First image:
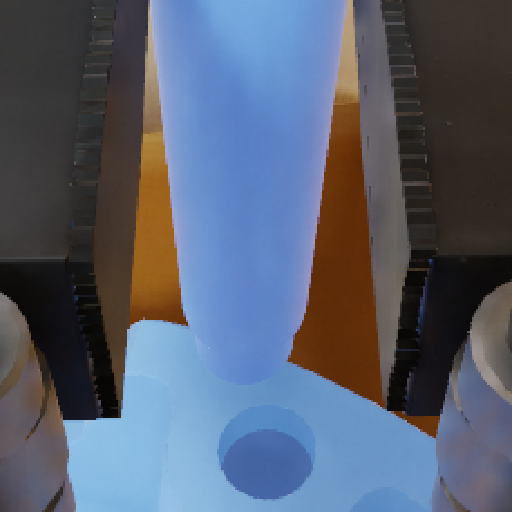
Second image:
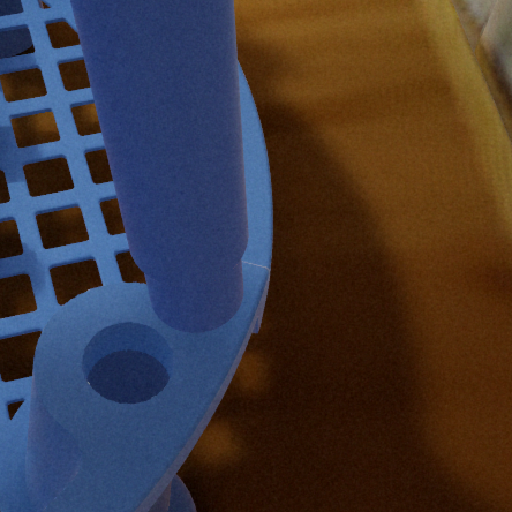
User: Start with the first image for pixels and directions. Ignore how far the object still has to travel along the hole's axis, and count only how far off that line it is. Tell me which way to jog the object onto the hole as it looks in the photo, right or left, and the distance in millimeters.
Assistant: Right, 3.8 millimeters
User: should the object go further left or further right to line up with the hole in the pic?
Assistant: further right
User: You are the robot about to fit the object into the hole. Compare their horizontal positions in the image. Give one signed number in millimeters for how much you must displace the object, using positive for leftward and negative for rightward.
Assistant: -3.8 mm
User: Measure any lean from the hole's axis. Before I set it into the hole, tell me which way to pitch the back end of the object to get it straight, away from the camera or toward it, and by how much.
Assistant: Away from the camera by 7.5°
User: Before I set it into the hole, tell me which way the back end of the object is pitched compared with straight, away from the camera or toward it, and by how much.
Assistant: Toward the camera by 7.5°
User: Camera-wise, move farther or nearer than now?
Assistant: Nearer
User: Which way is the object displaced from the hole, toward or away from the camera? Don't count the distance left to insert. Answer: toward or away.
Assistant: away
